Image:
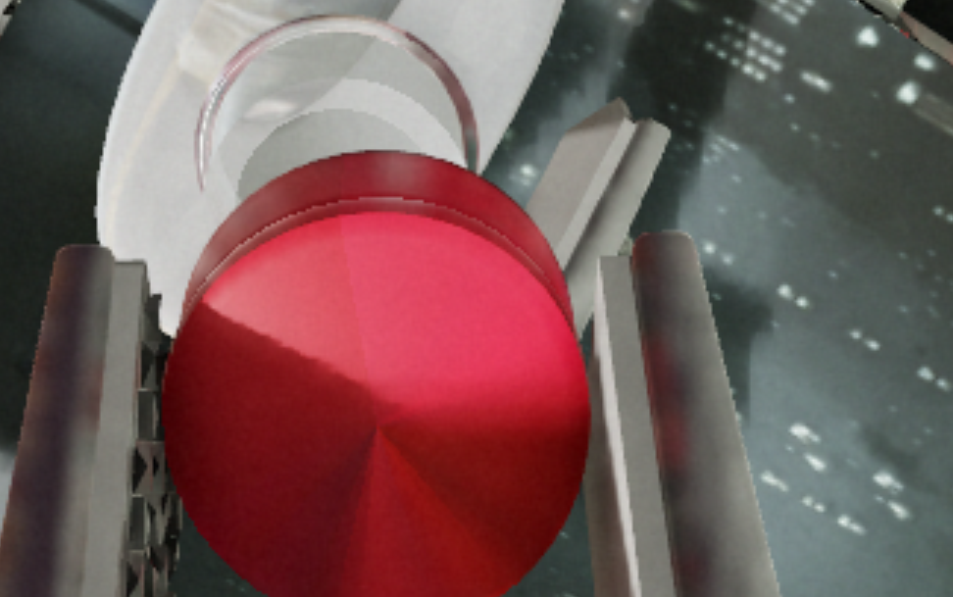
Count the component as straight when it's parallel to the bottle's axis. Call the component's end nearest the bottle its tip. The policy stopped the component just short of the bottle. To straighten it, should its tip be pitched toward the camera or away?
Its tip should be pitched toward the camera.
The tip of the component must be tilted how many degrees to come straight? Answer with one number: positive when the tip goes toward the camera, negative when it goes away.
+5°
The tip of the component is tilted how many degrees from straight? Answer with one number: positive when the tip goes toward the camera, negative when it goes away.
-5°
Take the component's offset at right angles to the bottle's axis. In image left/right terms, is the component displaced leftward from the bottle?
No
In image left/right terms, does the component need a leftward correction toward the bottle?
Yes
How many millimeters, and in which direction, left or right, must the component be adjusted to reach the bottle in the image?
3 mm, left
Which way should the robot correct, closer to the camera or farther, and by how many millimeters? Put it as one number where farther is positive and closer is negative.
+1 mm
